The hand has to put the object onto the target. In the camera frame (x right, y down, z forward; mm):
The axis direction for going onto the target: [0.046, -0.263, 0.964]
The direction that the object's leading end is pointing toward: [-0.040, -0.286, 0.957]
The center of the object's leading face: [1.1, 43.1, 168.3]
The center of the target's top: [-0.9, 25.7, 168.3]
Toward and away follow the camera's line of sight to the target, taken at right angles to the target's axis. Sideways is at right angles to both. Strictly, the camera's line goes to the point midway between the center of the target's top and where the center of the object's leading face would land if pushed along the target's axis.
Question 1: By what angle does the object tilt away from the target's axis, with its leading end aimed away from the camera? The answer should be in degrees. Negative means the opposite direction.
-0.9

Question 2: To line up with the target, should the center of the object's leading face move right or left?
Left

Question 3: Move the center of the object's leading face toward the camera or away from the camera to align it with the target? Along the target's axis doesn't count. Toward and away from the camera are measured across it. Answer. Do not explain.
Toward

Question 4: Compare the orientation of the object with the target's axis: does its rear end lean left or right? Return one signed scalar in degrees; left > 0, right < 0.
-5.1
